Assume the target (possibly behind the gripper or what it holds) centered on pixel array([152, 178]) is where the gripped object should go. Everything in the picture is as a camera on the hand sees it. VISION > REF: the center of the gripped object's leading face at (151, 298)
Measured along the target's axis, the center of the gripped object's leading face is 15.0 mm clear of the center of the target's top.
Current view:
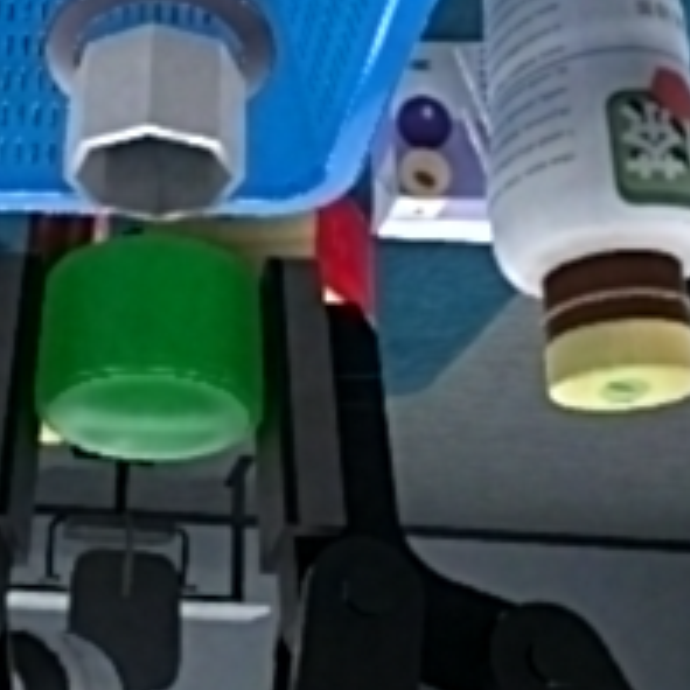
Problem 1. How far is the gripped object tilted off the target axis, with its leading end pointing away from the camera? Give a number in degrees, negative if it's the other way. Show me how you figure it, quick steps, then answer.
Leading end at (151, 298)
10 mm back along its center line: (149, 360)
If it were straight, that would be at (148, 364)
The difference has a component of 3.7 px towards the camera
At about 2.37 px/mm, that's 3.7 / 2.37 = 1.6 mm
Its back end leans asin(1.6 / 10) = 9° that way, so its leading end points away from the camera
So: +9
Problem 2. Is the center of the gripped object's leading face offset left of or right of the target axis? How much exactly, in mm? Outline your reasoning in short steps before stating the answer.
Leading end at (151, 298), target at (152, 178)
Gap along the axis ≈ 15.0 mm
Pushed straight on, it lands at (156, 205)
Its miss has a component of 4.8 px right
Scale that way ≈ 6.95 px/mm
Offset = 4.8 / 6.95 = 0.7 mm
So: right, 0.7 mm
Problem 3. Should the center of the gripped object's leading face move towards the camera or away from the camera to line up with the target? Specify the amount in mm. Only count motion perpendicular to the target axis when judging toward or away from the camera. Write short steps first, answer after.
Leading end at (151, 298), target at (152, 178)
Gap along the axis ≈ 15.0 mm
Pushed straight on, it lands at (156, 205)
Its miss has a component of 26.6 px away from the camera
Scale that way ≈ 3.52 px/mm
Offset = 26.6 / 3.52 = 7.6 mm
So: towards, 7.6 mm
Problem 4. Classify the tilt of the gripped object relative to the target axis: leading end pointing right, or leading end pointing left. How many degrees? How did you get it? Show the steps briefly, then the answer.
Leading end at (151, 298)
10 mm back along its center line: (149, 360)
If it were straight, that would be at (148, 364)
The difference has a component of 0.9 px right
At about 7.24 px/mm, that's 0.9 / 7.24 = 0.1 mm
Its back end leans asin(0.1 / 10) = 1° that way, so its leading end points left
So: left, 1 deg
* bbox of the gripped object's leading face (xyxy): [44, 235, 260, 350]
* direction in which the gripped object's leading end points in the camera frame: [0.05, -0.88, 0.47]
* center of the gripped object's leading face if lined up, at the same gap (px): (147, 276)
